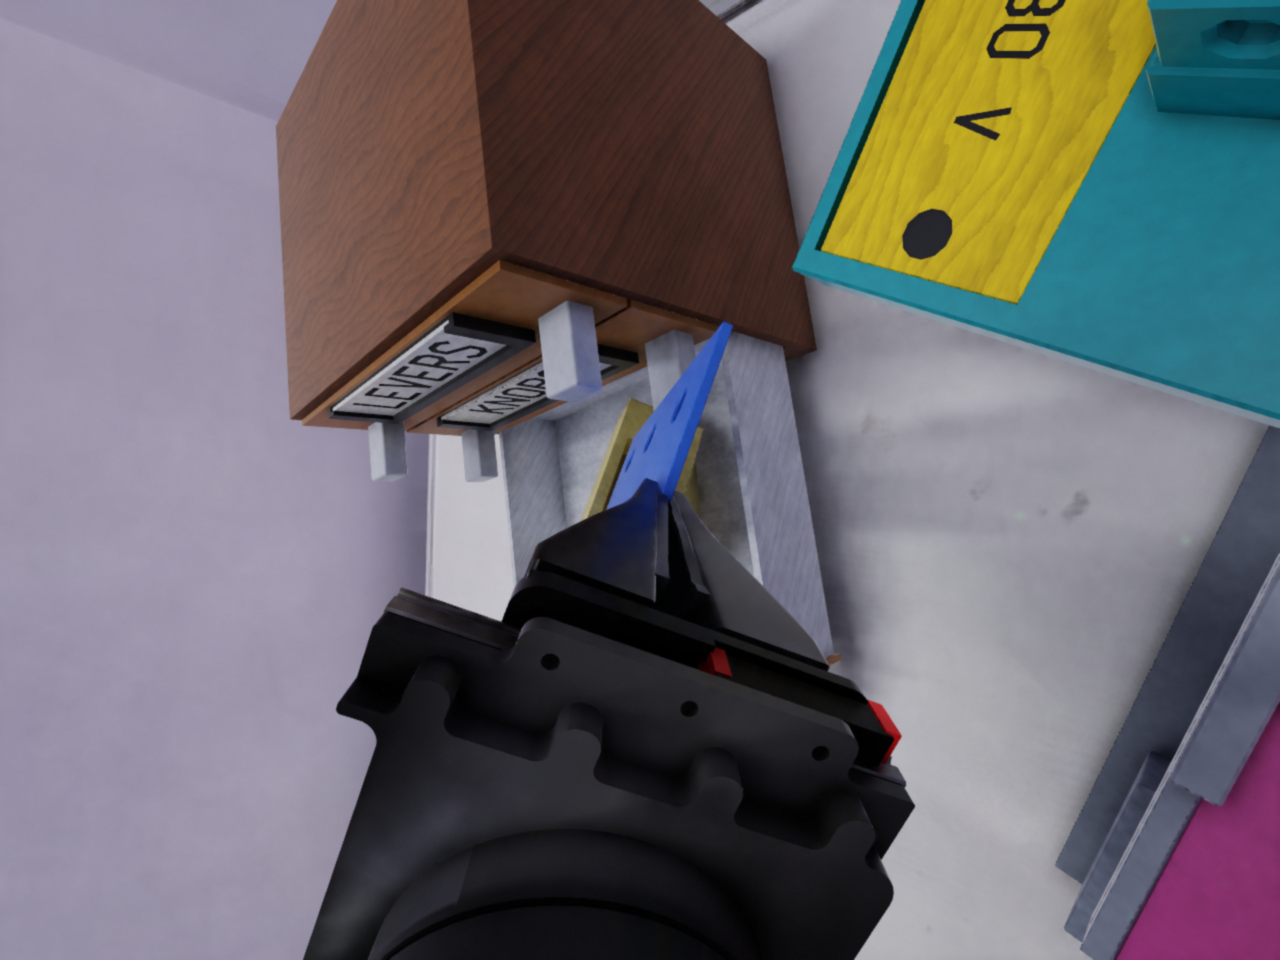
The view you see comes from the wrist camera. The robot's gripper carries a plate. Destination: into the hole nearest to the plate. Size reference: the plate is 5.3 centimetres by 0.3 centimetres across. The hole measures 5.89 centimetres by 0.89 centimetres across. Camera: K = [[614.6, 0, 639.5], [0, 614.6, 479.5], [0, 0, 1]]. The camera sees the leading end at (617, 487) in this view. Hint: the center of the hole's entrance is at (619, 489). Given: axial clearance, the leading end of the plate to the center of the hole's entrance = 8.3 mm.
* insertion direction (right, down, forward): [-0.29, 0.36, 0.89]
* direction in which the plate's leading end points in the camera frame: [-0.19, 0.16, 0.97]
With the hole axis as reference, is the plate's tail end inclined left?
yes
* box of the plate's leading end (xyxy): [595, 437, 638, 539]
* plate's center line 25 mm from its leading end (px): (626, 479)
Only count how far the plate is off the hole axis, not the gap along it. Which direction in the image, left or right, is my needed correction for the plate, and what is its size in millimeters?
Right, 3 mm
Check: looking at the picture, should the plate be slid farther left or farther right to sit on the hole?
Farther right
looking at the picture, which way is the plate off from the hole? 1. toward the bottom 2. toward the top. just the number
1
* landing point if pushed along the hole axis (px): (613, 493)
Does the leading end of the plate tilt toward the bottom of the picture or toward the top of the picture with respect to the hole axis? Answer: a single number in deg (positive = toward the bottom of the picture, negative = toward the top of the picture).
-12
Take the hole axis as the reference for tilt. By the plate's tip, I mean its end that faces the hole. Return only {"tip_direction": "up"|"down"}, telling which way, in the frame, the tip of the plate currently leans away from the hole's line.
{"tip_direction": "up"}
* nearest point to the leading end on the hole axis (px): (623, 483)
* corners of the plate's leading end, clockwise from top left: (633, 437), (638, 440), (601, 539), (595, 537)
